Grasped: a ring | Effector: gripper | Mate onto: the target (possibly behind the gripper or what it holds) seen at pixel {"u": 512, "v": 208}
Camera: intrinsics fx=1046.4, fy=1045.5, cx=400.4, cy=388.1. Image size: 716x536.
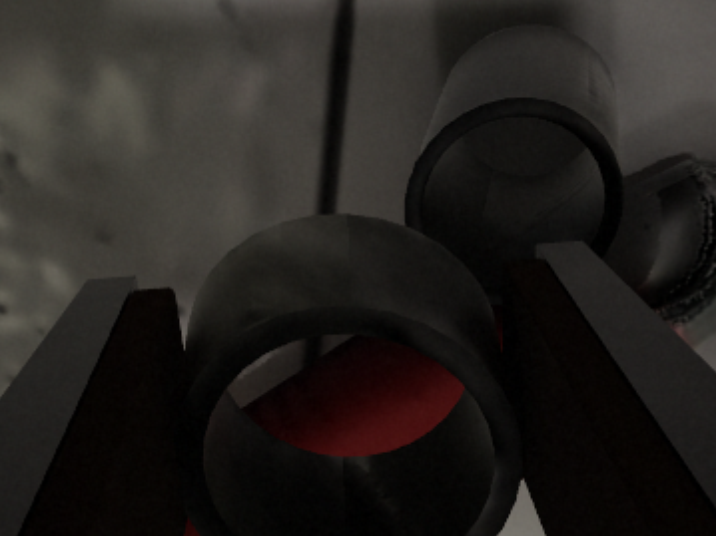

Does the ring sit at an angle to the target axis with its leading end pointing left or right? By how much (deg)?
10° left
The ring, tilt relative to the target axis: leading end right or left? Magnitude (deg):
10° left
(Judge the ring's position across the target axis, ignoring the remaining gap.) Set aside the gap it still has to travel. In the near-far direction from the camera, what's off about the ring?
It's too far from the camera.
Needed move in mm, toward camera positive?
2.1 mm
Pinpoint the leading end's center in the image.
x=344, y=349
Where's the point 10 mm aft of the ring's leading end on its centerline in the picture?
x=349, y=409
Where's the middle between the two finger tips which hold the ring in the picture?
x=346, y=359
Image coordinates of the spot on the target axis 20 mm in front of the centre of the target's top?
x=510, y=277
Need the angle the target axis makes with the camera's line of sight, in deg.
20
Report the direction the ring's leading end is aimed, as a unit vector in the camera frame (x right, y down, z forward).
[-0.08, -0.50, 0.86]
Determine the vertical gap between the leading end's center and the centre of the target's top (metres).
0.0367
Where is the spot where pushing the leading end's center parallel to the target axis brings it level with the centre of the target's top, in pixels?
x=391, y=204
